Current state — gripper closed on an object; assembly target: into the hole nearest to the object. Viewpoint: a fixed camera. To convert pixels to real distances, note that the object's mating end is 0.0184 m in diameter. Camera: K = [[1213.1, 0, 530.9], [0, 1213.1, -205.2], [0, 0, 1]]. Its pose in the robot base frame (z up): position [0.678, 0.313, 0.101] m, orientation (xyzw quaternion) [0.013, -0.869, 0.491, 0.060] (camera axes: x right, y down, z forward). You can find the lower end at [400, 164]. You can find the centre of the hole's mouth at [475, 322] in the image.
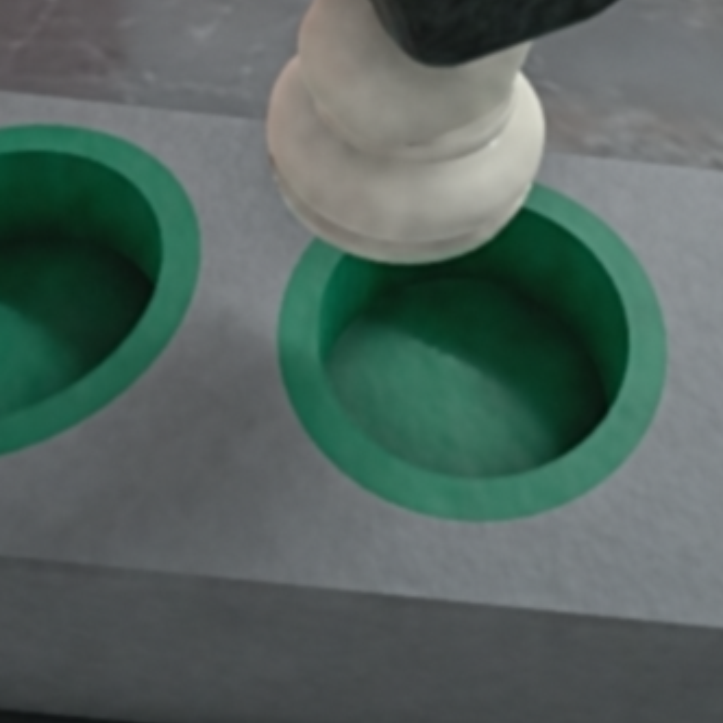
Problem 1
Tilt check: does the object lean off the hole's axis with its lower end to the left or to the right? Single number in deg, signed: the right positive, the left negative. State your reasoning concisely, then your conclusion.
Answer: Lower end at [400, 164]
10 mm back along its center line: [419, 52]
If it were straight, that would be at [410, 56]
The difference has a component of 8.2 px to the right
At about 15.55 px/mm, that's 8.2 / 15.55 = 0.5 mm
Its tail end leans asin(0.5 / 10) = 3° that way, so its lower end points to the left
Final answer: -3

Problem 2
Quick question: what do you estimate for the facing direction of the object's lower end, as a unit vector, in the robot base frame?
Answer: [0.06, 0.04, -1.00]

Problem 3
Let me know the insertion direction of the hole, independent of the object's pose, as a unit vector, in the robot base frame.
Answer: [0.00, 0.00, -1.00]

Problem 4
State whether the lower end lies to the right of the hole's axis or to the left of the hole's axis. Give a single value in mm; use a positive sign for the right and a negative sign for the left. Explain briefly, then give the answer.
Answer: Lower end at [400, 164], hole at [475, 322]
Gap along the axis ≈ 16.6 mm
Pushed straight in, it lands at [387, 318]
Its miss has a component of 87.9 px to the left
Scale that way ≈ 13.23 px/mm
Offset = 87.9 / 13.23 = 6.6 mm
Final answer: -6.6

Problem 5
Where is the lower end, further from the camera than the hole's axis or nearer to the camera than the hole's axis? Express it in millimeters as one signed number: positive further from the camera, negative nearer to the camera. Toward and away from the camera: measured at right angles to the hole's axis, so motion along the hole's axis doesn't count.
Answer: -0.4

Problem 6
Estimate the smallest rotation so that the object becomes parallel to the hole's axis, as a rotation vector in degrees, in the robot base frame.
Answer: [-3, 3, 0]

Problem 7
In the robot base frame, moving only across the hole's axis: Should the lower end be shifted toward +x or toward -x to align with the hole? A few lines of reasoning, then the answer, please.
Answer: Move to the right ≈ 6.6 mm, along [-1.00, 0.07, 0.00]
Move further from the camera ≈ 0.4 mm, along [-0.07, -1.00, 0.00]
x: 6.6 × -1.0 + 0.4 × -0.07 = -6.6 mm
Final answer: -x
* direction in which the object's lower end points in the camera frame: [-0.17, 0.87, 0.47]
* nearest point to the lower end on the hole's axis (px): [497, 170]
